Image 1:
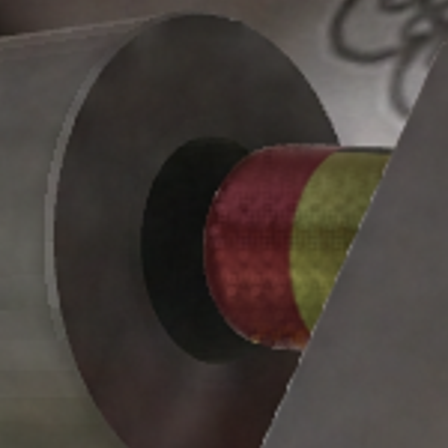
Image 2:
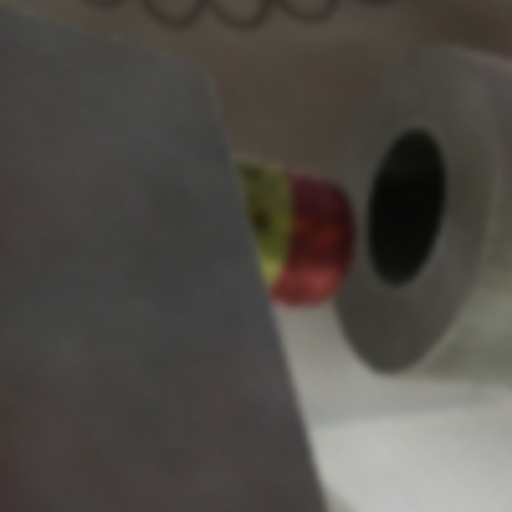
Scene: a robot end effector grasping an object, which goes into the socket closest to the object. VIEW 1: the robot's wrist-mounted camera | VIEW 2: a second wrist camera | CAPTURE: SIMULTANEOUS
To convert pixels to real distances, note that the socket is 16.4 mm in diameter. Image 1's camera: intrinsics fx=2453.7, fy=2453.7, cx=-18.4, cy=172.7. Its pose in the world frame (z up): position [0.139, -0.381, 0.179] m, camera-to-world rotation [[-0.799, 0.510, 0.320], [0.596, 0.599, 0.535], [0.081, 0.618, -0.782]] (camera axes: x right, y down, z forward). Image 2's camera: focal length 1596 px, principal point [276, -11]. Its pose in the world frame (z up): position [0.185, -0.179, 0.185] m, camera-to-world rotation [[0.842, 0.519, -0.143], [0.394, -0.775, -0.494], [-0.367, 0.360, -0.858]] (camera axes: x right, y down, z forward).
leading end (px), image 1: [242, 243]
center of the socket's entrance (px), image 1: [217, 249]
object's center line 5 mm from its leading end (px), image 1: [301, 247]
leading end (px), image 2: [335, 247]
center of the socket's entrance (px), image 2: [404, 206]
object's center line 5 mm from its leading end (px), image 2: [293, 239]
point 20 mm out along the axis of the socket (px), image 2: [229, 172]
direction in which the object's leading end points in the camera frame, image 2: [0.86, 0.24, 0.46]
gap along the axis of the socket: 6.8 mm
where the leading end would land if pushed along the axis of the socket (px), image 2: [393, 257]
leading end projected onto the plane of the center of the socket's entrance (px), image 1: [167, 247]

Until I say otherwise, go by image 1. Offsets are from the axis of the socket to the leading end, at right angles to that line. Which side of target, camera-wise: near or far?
Near.

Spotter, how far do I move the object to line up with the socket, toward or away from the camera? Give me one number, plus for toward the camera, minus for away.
-5.4 mm

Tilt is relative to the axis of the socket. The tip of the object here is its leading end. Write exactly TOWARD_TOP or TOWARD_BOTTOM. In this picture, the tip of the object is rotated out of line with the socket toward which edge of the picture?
TOWARD_TOP

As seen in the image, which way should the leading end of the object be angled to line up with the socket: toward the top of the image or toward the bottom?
bottom

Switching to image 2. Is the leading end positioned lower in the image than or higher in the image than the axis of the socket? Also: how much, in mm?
5.4 mm lower

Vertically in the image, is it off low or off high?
Low
